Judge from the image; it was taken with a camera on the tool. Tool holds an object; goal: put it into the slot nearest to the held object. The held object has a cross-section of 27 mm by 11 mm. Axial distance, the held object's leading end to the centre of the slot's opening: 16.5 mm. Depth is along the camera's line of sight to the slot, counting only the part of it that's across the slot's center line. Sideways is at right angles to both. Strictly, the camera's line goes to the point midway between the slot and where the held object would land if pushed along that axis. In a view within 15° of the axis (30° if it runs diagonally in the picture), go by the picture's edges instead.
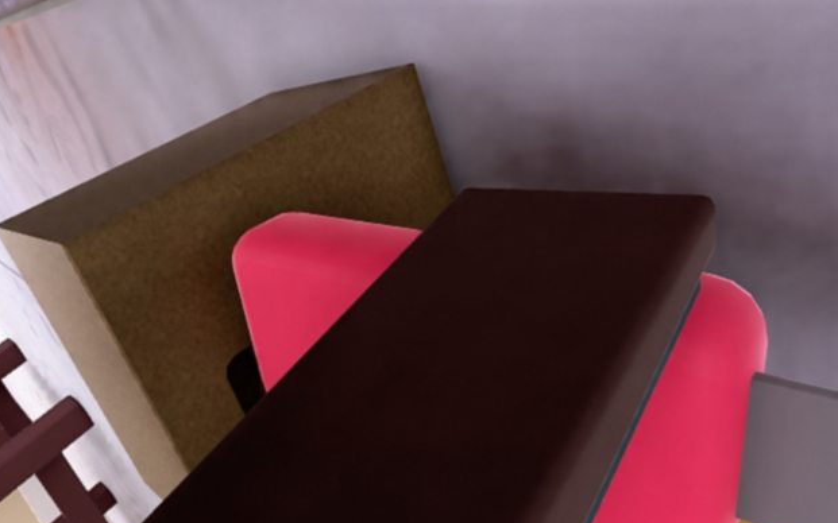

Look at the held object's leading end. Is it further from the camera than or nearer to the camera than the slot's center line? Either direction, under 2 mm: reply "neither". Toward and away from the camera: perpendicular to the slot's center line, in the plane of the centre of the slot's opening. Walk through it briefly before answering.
Leading end at (270, 309), slot at (284, 414)
Gap along the axis ≈ 16.5 mm
Pushed straight in, it lands at (217, 294)
Its miss has a component of 108.1 px nearer to the camera
Scale that way ≈ 5.32 px/mm
Offset = 108.1 / 5.32 = 20.3 mm
Answer: Nearer

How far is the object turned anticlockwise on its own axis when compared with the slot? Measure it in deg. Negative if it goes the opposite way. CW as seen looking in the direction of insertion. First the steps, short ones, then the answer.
Across its leading end, its midline runs from (250, 227) to (288, 383)
Matched to the slot, that would run from (243, 231) to (294, 378)
So it's rolled about 6° clockwise
Answer: -6

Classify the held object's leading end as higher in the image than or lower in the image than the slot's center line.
Higher

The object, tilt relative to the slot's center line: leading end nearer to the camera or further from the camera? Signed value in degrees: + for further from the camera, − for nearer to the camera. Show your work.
If it were straight, the object would be seen about 31° from end-on
It's seen about 44° from end-on
Its back end leans 44 - 31 = 13° further from the camera, so its leading end points nearer to the camera
Answer: -13
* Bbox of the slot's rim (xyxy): [220, 324, 340, 500]
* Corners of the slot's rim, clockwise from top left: (220, 365), (281, 324), (340, 458), (287, 500)
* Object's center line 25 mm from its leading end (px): (419, 353)
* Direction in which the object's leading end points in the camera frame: [-0.71, -0.21, 0.67]
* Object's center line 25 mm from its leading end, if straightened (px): (386, 343)
